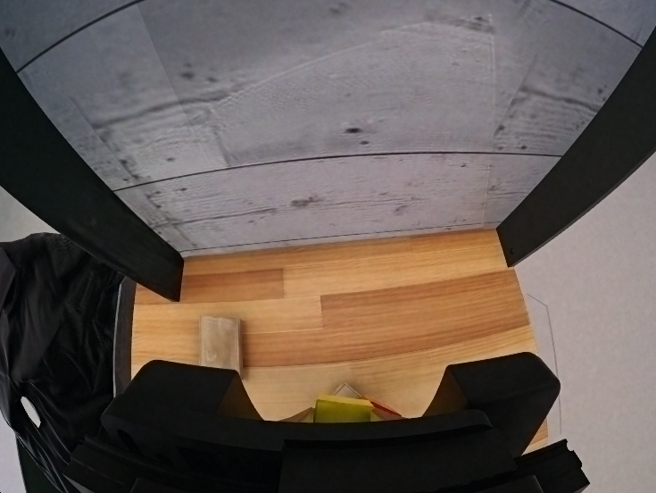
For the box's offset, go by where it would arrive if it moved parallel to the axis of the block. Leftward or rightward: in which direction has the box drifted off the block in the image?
Leftward

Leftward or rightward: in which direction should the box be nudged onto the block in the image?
Rightward

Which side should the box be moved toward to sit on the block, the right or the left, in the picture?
right

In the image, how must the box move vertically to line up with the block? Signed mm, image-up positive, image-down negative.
-9.9 mm

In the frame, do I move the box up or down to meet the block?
down
